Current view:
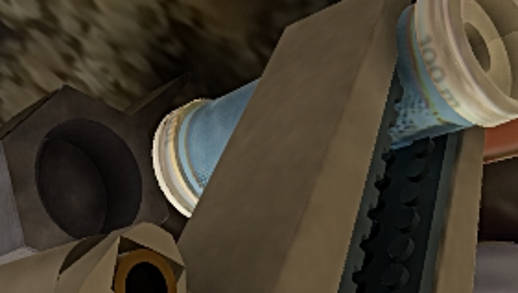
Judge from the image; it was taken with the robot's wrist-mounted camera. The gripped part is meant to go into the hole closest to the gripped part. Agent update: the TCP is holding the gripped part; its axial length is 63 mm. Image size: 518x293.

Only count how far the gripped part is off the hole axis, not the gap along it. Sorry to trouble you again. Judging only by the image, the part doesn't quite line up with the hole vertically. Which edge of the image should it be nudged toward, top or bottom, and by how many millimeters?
Top, 5.3 mm

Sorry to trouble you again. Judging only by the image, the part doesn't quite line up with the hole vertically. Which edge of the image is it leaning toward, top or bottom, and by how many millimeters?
Bottom, 5.3 mm

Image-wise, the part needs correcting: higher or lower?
Higher

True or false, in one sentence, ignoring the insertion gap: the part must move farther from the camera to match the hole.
False, it must not move farther from the camera.

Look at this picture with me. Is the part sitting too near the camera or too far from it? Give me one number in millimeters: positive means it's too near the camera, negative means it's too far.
-13.4 mm

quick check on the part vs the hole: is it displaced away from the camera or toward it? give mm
away from the camera, 13.4 mm
